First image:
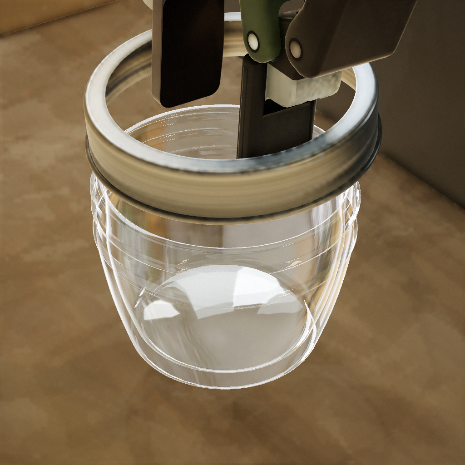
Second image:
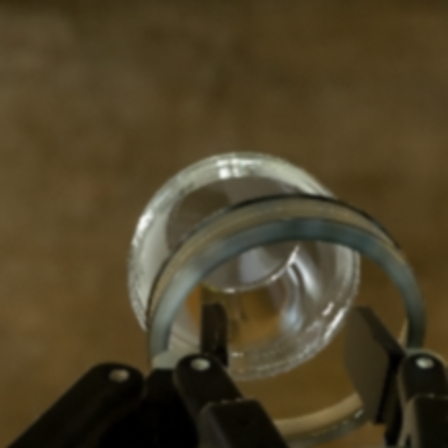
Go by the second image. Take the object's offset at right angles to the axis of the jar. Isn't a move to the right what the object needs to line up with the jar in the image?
No
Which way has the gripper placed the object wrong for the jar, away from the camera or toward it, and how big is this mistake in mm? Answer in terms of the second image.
Away from the camera, 7.2 mm.
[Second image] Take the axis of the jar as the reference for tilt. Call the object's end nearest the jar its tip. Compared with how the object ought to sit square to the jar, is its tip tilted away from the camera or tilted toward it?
Toward it
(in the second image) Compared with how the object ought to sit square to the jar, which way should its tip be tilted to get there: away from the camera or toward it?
Away from the camera
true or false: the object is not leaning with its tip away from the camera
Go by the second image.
true
